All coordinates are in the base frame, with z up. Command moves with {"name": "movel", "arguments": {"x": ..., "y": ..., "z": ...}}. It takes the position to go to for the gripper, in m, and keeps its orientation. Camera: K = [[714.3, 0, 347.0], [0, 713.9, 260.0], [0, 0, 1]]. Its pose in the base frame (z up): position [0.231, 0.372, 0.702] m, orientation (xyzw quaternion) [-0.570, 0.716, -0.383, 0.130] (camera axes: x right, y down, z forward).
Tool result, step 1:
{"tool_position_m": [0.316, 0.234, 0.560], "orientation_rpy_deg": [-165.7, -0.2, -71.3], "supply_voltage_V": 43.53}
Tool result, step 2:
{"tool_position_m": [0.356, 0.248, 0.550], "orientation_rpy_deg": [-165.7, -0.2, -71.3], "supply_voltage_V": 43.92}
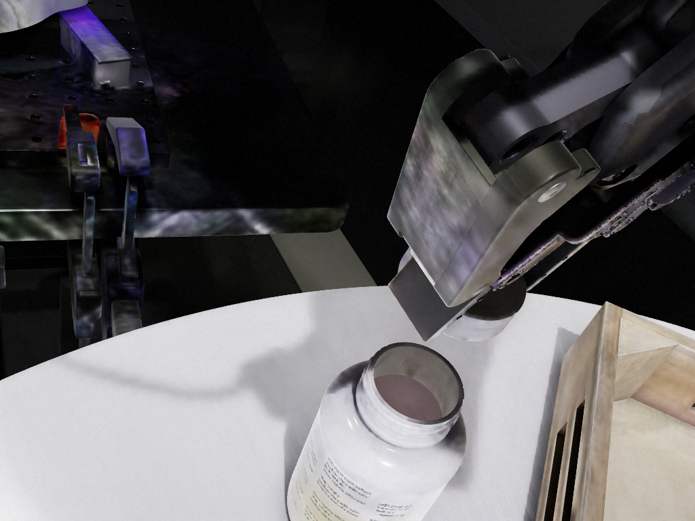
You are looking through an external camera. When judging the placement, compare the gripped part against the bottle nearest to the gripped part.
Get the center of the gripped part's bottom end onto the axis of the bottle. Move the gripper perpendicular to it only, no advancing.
{"name": "movel", "arguments": {"x": 0.346, "y": 0.253, "z": 0.550}}

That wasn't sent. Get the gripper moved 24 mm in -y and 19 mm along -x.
{"name": "movel", "arguments": {"x": 0.337, "y": 0.224, "z": 0.550}}

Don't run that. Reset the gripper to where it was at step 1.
{"name": "movel", "arguments": {"x": 0.316, "y": 0.234, "z": 0.560}}
